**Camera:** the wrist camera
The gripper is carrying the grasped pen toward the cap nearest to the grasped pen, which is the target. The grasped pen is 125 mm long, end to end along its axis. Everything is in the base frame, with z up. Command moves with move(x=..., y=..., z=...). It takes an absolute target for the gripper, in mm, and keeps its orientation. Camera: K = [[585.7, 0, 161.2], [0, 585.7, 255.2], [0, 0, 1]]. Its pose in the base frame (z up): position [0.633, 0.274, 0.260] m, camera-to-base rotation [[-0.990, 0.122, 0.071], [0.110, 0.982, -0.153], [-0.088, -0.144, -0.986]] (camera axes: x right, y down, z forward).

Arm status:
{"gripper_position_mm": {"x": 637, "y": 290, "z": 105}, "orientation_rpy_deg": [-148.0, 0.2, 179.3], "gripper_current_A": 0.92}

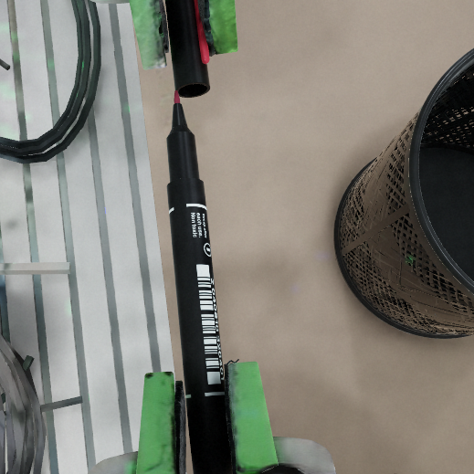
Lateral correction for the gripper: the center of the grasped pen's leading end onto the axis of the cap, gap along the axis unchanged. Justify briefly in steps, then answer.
Now at {"x": 637, "y": 290, "z": 105}
Move by {"x": -5, "y": 0, "z": -2}
x: 637 - 5 = 632
y: 290 + 0 = 290
z: 105 - 2 = 103
Final answer: move(x=632, y=290, z=103)

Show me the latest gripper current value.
0.92 A

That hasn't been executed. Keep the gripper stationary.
move(x=637, y=290, z=105)
